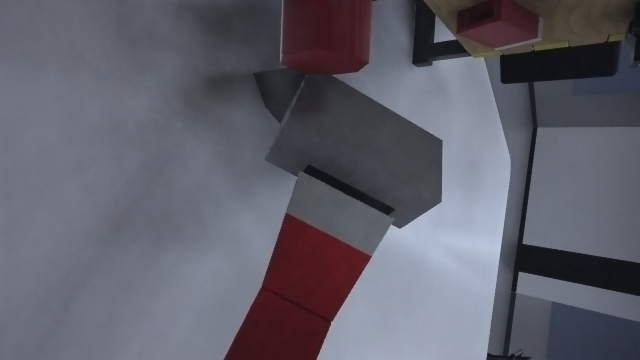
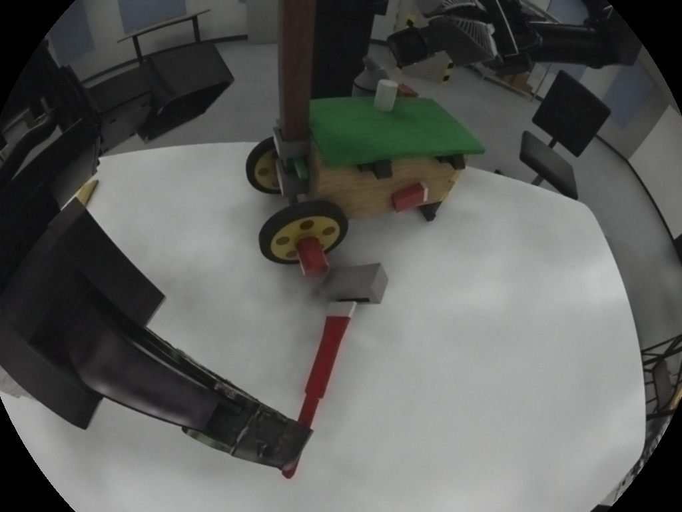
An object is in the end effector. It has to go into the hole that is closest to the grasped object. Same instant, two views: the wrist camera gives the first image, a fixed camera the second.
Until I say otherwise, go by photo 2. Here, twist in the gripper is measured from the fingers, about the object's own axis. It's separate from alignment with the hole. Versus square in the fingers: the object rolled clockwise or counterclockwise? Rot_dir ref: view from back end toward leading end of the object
Counterclockwise

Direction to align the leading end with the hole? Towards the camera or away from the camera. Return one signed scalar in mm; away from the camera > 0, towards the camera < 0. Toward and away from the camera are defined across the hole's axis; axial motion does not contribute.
2.7

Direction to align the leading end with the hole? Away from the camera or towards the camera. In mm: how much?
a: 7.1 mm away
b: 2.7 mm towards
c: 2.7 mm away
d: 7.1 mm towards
c

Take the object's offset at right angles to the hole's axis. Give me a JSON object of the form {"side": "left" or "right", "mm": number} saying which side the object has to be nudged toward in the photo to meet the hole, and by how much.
{"side": "right", "mm": 6.5}

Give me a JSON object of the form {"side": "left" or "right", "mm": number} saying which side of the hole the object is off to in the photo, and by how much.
{"side": "left", "mm": 6.5}

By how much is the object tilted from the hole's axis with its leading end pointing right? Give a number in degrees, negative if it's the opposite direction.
-6.9

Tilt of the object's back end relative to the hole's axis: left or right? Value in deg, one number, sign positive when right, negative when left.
6.9

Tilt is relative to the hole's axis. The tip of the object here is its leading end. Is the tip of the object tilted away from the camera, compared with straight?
No

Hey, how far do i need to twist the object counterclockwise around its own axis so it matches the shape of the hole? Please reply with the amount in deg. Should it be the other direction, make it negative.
-10.4

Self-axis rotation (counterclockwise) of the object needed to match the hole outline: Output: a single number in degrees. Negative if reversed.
-10.4
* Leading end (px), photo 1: [346, 196]
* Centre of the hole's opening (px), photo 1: [349, 191]
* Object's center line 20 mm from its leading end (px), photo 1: [314, 264]
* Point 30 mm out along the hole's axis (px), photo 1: [327, 286]
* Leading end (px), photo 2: [342, 302]
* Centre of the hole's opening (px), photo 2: [352, 300]
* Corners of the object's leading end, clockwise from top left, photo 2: [329, 302], [354, 301], [357, 302], [331, 303]
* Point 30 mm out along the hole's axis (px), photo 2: [339, 331]
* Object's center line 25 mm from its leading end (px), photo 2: [333, 333]
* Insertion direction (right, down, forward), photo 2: [0.35, -0.64, 0.68]
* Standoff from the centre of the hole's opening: 7.4 mm
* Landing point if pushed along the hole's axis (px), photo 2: [346, 295]
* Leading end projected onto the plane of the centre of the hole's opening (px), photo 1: [351, 175]
